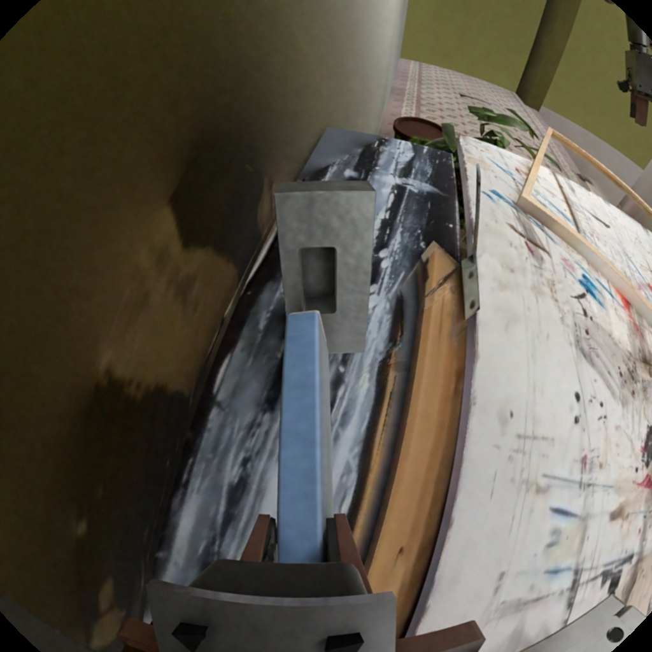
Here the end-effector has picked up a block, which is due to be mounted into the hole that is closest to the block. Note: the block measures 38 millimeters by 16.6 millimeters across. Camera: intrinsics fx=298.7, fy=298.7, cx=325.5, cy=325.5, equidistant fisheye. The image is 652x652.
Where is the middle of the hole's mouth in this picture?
(318, 282)
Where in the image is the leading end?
(308, 328)
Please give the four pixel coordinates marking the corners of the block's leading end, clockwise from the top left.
(288, 311), (318, 307), (326, 343), (300, 345)
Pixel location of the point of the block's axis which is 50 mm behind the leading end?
(308, 415)
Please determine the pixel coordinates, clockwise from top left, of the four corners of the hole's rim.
(298, 247), (336, 246), (336, 313), (302, 314)
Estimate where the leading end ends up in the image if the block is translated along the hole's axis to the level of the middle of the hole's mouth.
(309, 319)
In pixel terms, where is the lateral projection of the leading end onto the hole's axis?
(318, 290)
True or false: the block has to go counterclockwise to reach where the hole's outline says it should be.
False.
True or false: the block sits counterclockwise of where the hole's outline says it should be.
True.
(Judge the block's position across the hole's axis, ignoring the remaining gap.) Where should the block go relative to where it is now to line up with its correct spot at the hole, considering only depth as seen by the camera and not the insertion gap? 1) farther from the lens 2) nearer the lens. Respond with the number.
2
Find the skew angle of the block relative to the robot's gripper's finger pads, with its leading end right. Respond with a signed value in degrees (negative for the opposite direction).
1.1
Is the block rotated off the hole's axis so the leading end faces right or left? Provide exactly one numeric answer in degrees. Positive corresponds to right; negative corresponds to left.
-0.5
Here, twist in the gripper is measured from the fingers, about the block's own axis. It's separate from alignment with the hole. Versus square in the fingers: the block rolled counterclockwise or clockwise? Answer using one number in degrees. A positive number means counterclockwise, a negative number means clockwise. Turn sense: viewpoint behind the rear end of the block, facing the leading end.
9.3
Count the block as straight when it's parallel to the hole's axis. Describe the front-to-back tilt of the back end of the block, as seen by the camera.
Leaning away from the camera
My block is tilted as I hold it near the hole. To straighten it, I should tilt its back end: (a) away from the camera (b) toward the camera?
b
